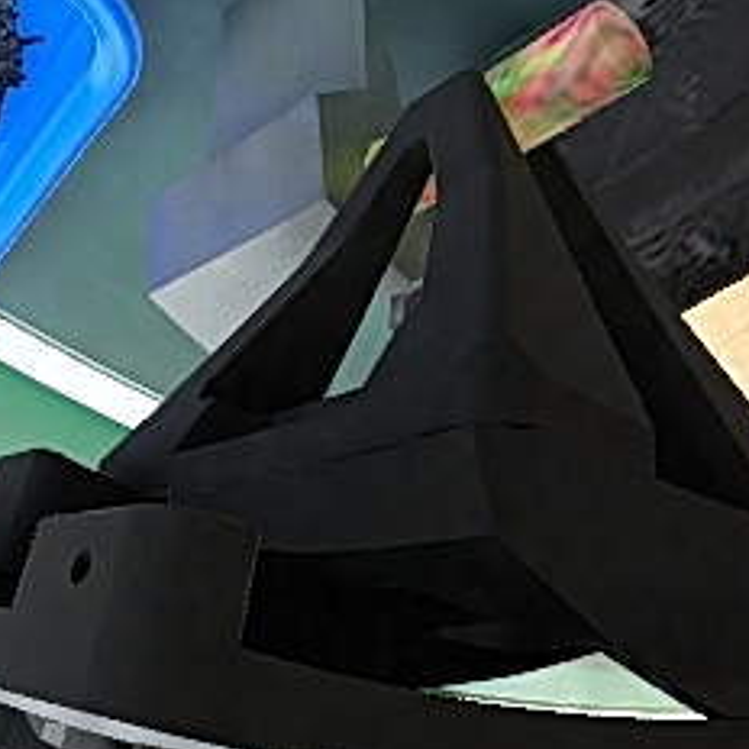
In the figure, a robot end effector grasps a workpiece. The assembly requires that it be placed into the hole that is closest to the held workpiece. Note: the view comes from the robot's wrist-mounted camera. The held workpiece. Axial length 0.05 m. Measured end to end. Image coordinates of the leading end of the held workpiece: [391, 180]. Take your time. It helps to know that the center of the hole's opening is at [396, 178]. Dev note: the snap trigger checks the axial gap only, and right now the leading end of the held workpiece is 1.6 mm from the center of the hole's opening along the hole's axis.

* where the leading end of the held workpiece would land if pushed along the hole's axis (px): [384, 184]
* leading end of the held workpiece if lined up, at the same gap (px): [403, 174]
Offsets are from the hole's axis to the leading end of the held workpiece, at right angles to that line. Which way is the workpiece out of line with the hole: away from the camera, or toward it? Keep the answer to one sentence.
It is out of line toward the camera.
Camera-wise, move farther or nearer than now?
Farther
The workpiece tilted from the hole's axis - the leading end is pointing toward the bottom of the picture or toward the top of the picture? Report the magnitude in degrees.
0°
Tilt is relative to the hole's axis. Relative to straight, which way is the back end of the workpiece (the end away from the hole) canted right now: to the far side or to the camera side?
Camera side
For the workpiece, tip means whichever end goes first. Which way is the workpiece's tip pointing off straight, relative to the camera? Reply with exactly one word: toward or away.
away
